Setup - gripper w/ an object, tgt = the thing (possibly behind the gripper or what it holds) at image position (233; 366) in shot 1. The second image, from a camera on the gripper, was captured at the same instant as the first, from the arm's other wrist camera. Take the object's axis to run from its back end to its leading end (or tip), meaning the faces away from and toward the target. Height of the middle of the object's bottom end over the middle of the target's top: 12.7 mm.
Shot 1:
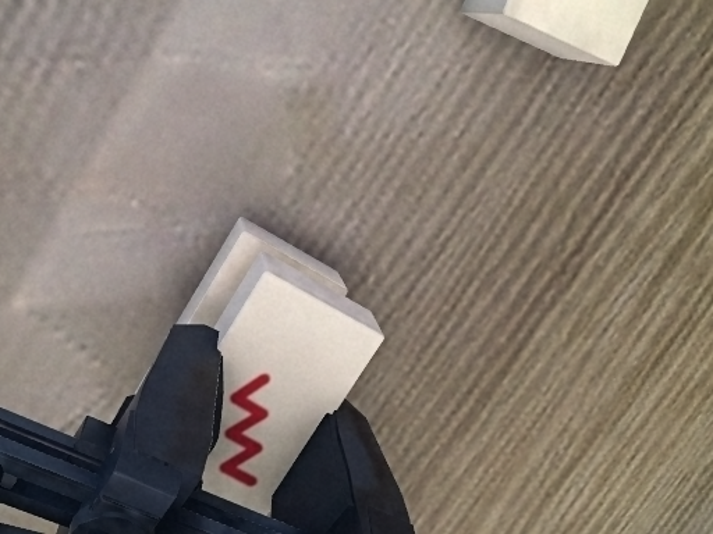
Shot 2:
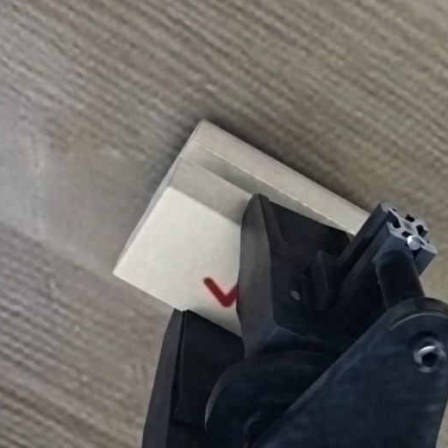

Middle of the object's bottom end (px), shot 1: (249, 389)
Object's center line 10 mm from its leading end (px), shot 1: (251, 410)
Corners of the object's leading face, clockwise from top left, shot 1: (261, 248), (373, 311), (238, 516), (125, 468)
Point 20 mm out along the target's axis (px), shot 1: (238, 403)
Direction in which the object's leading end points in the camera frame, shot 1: [-0.17, -0.30, 0.94]
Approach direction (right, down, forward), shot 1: [-0.19, -0.29, 0.94]
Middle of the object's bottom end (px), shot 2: (256, 254)
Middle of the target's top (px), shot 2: (261, 236)
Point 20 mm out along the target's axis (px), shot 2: (251, 281)
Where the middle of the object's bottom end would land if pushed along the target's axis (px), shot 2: (263, 227)
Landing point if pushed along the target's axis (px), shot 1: (245, 367)
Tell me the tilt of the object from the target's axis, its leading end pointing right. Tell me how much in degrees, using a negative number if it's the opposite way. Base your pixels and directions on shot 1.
1.0
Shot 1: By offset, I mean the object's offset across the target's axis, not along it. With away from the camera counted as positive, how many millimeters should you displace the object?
-0.7 mm
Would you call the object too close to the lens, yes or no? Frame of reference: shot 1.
No
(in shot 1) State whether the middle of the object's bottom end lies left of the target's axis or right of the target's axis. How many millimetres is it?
2.8 mm right
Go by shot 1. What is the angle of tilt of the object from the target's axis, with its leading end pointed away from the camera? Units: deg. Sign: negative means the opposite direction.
-0.6
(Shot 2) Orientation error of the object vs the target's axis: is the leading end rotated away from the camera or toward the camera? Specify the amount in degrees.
0.8 degrees toward
